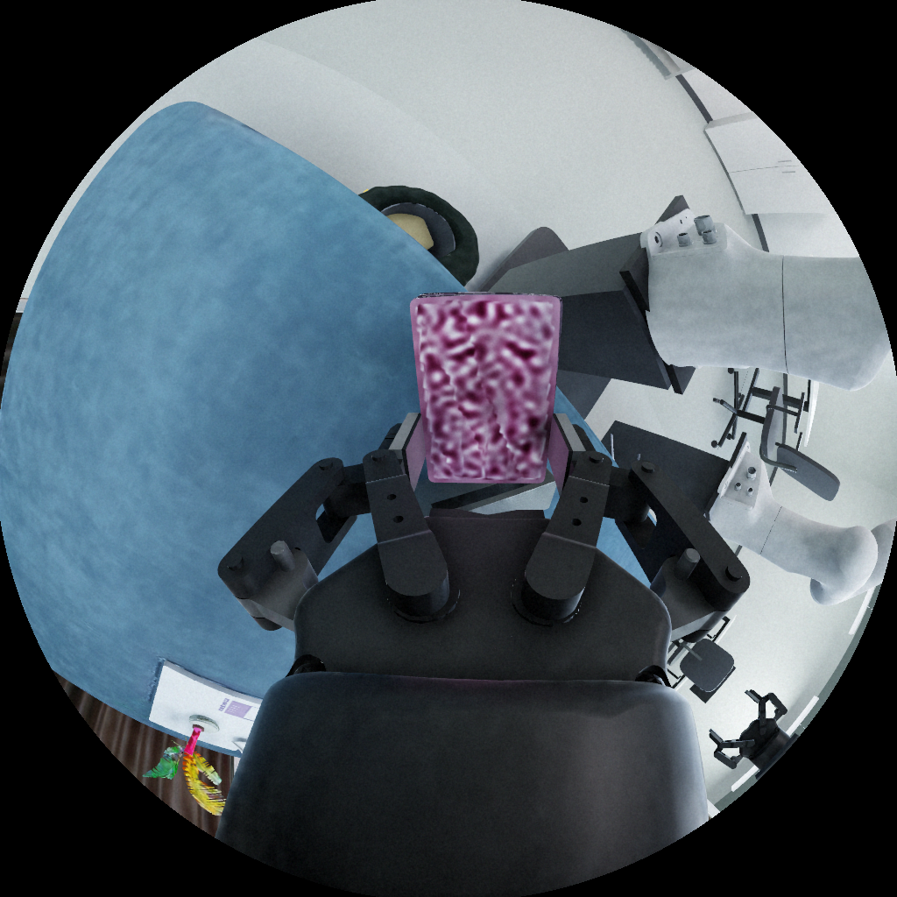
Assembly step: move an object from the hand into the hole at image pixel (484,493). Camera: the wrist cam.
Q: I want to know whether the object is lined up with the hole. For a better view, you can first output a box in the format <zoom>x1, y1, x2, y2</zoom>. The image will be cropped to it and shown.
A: <zoom>280, 250, 620, 590</zoom>
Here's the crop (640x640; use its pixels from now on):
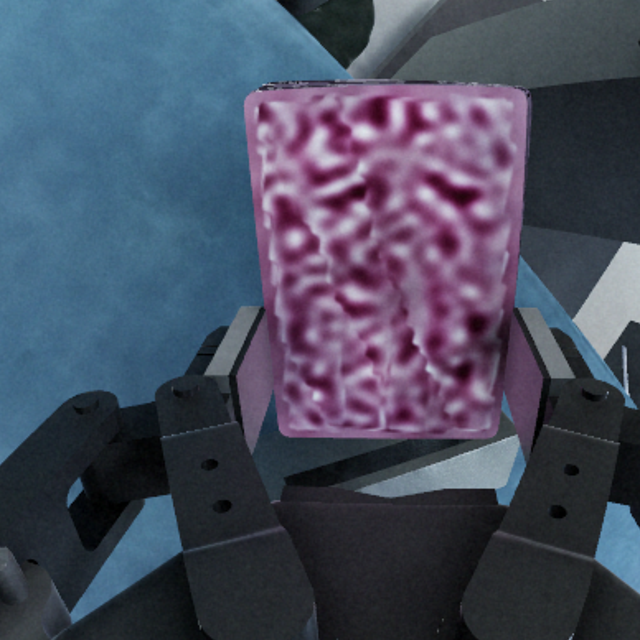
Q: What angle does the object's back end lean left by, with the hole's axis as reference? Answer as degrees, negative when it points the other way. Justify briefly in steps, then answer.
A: Leading end at [387, 432]
50 mm back along its center line: [391, 260]
If it were straight, that would be at [405, 271]
The difference has a component of 15.1 px left
At about 4.41 px/mm, that's 15.1 / 4.41 = 3.4 mm
Its back end leans asin(3.4 / 50) = 4° that way, so its leading end points right
Answer: 4
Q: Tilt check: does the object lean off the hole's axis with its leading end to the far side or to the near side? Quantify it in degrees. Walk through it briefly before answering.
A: Leading end at [387, 432]
50 mm back along its center line: [391, 260]
If it were straight, that would be at [405, 271]
The difference has a component of 11.3 px to the far side
At about 2.06 px/mm, that's 11.3 / 2.06 = 5.5 mm
Its back end leans asin(5.5 / 50) = 6° that way, so its leading end points to the near side
Answer: 6° to the near side
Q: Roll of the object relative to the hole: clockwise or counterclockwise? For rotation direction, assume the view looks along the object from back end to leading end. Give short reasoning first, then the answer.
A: Across its leading end, its midline runs from [283, 430] to [492, 434]
Matched to the hole, that would run from [288, 462] to [474, 405]
So it's rolled about 28° clockwise
Answer: clockwise
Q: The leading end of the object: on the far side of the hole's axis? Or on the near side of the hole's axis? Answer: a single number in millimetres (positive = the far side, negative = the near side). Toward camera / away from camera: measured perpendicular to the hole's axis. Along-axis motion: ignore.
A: -5.5
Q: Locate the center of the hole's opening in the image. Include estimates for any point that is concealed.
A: [384, 457]
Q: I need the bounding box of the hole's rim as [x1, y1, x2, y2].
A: [281, 421, 476, 498]
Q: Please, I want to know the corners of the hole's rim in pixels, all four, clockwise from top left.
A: [281, 477], [463, 421], [476, 438], [291, 498]
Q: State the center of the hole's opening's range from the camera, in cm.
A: 17.7 cm
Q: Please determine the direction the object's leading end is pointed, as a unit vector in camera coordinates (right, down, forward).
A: [0.05, 0.85, 0.53]
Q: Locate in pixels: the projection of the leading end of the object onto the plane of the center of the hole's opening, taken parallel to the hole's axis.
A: [383, 471]
